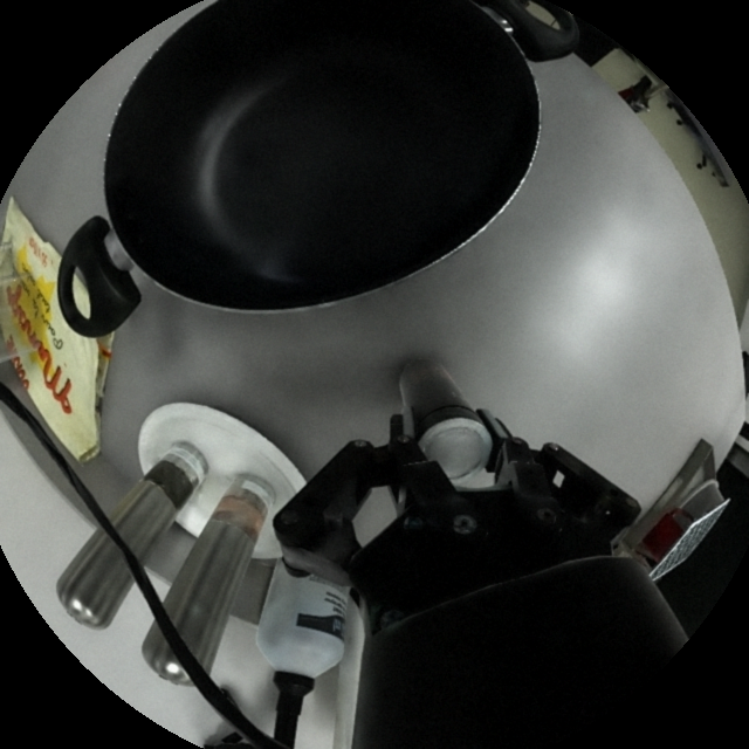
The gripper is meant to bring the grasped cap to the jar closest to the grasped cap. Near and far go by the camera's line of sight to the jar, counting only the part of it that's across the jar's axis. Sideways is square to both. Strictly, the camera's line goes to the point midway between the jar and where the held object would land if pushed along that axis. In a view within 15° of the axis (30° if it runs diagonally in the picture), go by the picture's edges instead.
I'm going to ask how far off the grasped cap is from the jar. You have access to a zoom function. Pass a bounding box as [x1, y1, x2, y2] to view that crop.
[370, 350, 520, 500]
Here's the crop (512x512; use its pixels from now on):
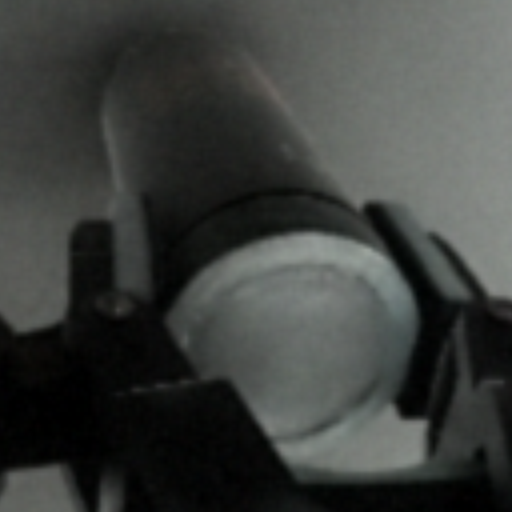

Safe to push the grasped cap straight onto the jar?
Yes. It's lined up and straight, so push it straight on.

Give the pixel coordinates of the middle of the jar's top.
x=270, y=302

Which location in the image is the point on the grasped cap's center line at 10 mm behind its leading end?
x=284, y=347

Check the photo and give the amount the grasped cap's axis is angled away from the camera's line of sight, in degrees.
34.7 degrees

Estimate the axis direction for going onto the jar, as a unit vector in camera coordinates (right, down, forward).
[0.00, -0.33, 0.95]

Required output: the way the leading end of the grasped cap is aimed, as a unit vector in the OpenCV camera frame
[0.03, -0.32, 0.95]

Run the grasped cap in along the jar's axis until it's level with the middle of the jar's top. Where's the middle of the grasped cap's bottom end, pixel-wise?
x=267, y=302

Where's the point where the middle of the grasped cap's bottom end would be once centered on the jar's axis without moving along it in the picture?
x=274, y=312
